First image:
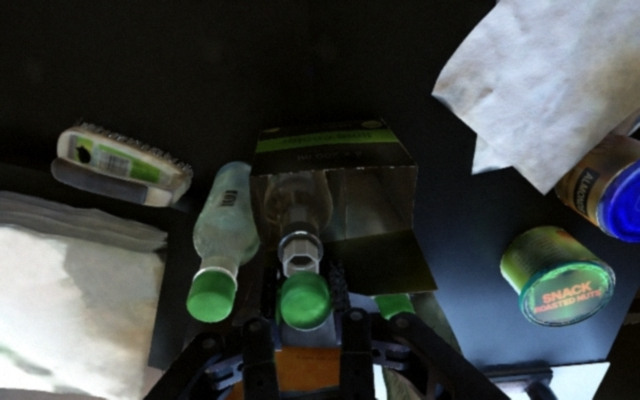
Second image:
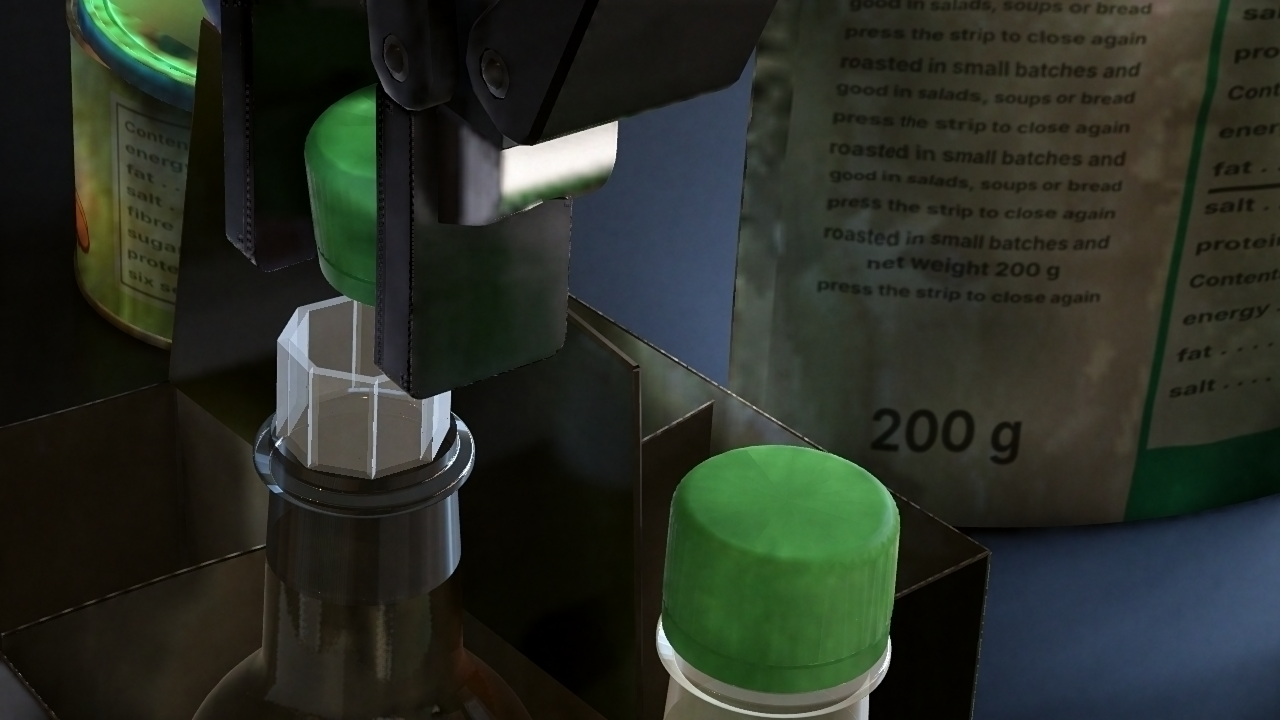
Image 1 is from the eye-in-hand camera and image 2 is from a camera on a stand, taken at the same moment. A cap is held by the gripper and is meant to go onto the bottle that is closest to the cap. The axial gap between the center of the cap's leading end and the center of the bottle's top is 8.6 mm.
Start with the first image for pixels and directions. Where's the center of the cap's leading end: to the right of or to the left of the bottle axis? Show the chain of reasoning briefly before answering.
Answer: Leading end at (305, 291), bottle at (301, 268)
Gap along the axis ≈ 8.6 mm
Pushed straight on, it lands at (304, 281)
Its miss has a component of 2.8 px to the right
Scale that way ≈ 1.82 px/mm
Offset = 2.8 / 1.82 = 1.5 mm
So: right

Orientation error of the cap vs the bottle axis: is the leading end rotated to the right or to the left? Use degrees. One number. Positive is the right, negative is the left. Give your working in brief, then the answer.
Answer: Leading end at (305, 291)
10 mm back along its center line: (306, 302)
If it were straight, that would be at (306, 305)
The difference has a component of 0.1 px to the left
At about 1.96 px/mm, that's 0.1 / 1.96 = 0.1 mm
Its tail end leans asin(0.1 / 10) = 1° that way, so its leading end points to the right
So: 1

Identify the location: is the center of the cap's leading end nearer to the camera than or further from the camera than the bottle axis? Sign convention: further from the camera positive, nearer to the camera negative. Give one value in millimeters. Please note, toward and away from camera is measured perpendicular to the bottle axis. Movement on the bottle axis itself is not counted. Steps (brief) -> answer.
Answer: The first image: leading end at (305, 291), bottle at (301, 268)
The second image: leading end at (428, 248), bottle at (365, 336)
Let g be the gap along the axis, d the offset away from the first image's camera, and s the offset to the right in the first image
s ≈ 1.6 mm
In the first image it looks 12.5 mm out along the axis: 0.62 g + 0.78 d = 12.5
In the second image it looks 7.1 mm across the axis (right is positive): 0.86 d - 0.51 s = 7.1
Solving: g = 8.6 mm, d = 9.2 mm
So: 9.2

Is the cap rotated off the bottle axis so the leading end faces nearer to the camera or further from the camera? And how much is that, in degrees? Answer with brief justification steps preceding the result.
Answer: Leading end at (305, 291)
10 mm back along its center line: (306, 302)
If it were straight, that would be at (306, 305)
The difference has a component of 2.3 px nearer to the camera
At about 1.47 px/mm, that's 2.3 / 1.47 = 1.6 mm
Its tail end leans asin(1.6 / 10) = 9° that way, so its leading end points further from the camera
So: further, 9 deg
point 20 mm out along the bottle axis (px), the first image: (302, 293)
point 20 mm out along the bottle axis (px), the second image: (368, 187)
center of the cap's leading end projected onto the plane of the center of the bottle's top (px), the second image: (426, 311)

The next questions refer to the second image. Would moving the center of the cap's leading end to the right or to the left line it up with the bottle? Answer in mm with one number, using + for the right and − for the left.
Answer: -7.1

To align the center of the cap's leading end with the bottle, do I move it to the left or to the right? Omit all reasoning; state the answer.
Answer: left
